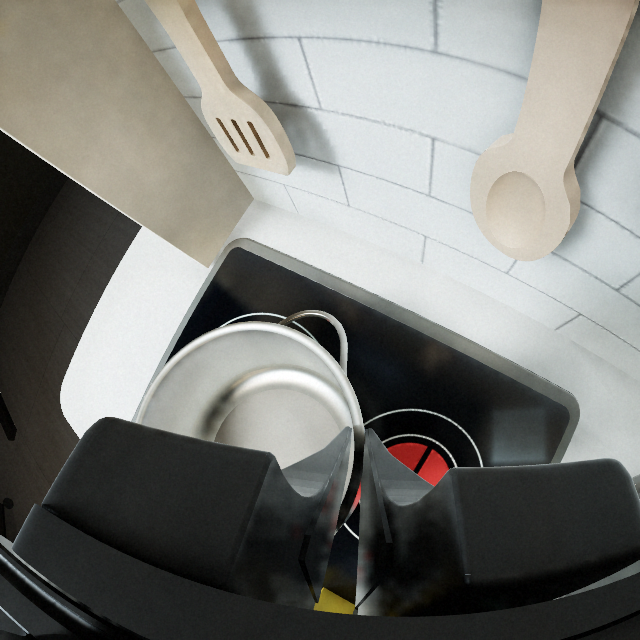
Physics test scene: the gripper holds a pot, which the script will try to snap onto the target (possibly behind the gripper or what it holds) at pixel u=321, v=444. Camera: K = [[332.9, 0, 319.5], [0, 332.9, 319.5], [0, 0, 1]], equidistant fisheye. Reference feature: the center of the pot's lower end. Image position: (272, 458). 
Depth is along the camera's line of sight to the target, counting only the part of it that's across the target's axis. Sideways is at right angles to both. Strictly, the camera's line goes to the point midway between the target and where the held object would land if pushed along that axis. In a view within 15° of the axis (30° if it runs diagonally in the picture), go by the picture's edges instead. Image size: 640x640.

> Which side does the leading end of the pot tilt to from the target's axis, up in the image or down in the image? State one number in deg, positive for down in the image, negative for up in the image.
14

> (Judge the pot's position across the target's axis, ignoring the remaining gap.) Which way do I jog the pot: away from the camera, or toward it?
toward

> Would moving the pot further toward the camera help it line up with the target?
Yes

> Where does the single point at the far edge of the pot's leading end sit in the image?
(203, 480)

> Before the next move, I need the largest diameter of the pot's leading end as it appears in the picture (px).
167

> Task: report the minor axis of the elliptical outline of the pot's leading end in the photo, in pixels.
157

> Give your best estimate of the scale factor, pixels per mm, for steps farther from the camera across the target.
1.6

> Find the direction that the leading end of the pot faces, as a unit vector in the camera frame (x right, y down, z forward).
[0.29, 0.48, 0.83]

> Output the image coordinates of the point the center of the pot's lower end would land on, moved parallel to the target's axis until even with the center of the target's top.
(284, 454)

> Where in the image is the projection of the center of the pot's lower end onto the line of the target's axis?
(313, 448)

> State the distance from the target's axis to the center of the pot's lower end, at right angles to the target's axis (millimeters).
25.1
